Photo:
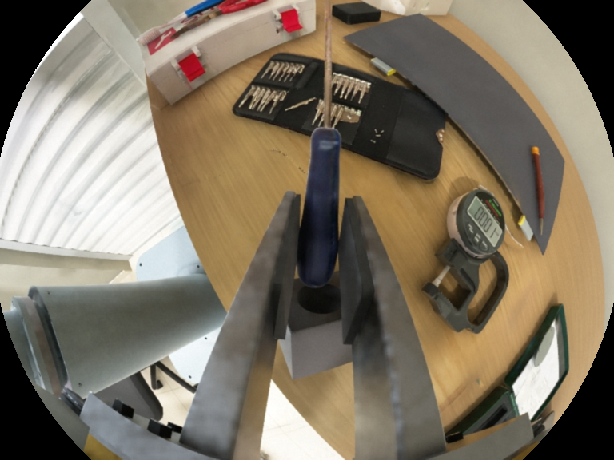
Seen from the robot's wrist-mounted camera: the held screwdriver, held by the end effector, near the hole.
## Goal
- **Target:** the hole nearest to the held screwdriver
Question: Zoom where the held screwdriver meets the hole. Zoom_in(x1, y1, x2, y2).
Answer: zoom_in(180, 150, 410, 380)
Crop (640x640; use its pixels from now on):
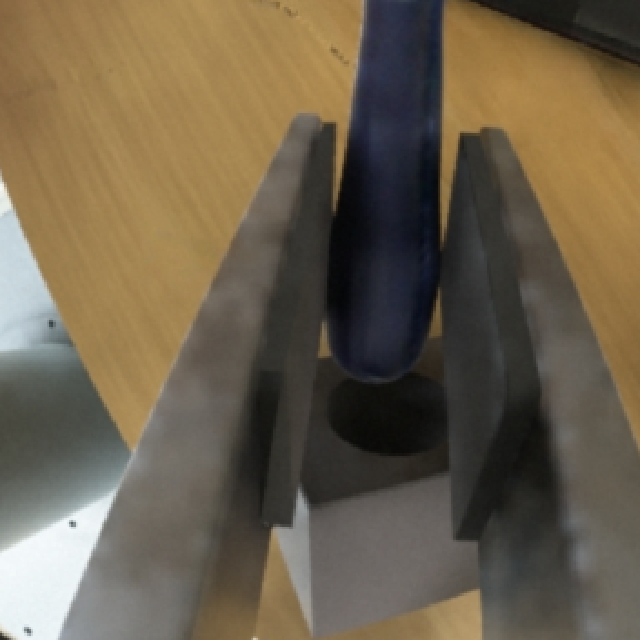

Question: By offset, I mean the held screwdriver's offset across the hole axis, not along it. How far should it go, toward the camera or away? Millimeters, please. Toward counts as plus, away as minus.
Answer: +6.5 mm

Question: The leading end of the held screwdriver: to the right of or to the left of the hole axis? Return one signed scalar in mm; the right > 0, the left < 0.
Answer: -3.7

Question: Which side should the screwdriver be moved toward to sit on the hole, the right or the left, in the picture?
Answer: right

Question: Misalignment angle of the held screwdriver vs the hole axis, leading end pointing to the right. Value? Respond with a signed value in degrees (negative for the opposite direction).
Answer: -1

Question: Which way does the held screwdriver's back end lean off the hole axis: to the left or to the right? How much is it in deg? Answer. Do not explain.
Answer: right, 1°

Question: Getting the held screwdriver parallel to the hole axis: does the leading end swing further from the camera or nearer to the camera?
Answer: further

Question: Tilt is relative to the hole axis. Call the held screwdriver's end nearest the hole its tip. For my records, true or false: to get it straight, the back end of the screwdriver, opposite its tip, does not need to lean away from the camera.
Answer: True
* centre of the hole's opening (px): (392, 409)
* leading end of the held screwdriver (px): (373, 371)
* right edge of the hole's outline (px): (459, 412)
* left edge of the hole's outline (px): (325, 404)
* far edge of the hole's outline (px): (394, 369)
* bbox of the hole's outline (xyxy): [325, 369, 459, 455]
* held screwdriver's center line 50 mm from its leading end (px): (393, 76)
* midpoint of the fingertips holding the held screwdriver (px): (393, 203)
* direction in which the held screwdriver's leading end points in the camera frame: [-0.05, 0.96, 0.28]
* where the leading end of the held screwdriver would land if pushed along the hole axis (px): (372, 384)
